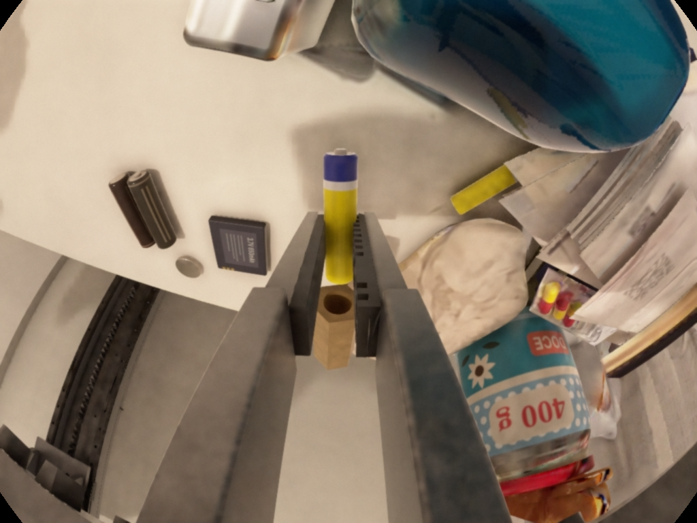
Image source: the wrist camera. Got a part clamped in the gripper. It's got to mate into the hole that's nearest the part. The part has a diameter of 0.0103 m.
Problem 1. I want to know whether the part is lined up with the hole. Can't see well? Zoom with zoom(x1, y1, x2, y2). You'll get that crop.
zoom(230, 160, 430, 360)
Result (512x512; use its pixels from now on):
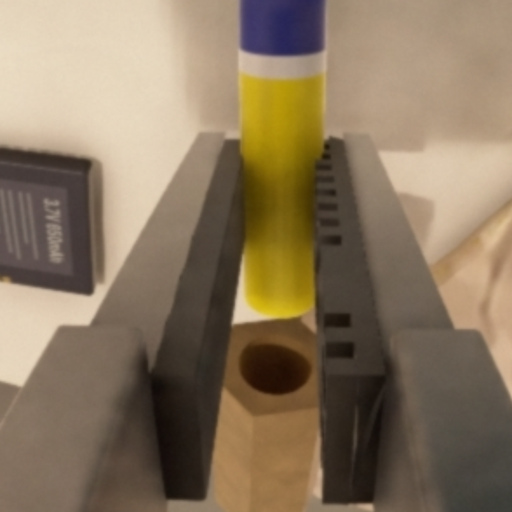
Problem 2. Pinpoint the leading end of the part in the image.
(281, 301)
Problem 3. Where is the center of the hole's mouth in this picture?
(275, 364)
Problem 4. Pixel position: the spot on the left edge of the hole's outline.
(238, 360)
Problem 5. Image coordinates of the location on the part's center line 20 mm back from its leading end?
(281, 166)
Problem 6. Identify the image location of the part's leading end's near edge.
(279, 322)
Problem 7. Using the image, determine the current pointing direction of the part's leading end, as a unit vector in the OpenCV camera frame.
[-0.01, 0.87, 0.49]
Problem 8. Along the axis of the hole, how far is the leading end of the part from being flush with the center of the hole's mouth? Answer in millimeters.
11.7 mm
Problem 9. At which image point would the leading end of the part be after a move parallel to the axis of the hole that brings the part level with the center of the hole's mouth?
(277, 352)
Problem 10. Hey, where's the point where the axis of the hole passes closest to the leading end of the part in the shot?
(279, 313)
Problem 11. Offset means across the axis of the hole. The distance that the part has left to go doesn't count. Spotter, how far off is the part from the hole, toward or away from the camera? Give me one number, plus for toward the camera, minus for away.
-2.2 mm
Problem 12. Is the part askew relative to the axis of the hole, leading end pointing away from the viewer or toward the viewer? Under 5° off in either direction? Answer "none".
Toward
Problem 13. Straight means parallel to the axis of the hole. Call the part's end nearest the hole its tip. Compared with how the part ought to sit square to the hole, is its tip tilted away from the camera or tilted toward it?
Toward it
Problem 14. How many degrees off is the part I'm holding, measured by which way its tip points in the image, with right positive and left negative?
4°
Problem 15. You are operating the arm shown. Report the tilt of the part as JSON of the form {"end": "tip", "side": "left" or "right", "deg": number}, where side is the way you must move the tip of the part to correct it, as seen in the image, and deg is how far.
{"end": "tip", "side": "left", "deg": 4}
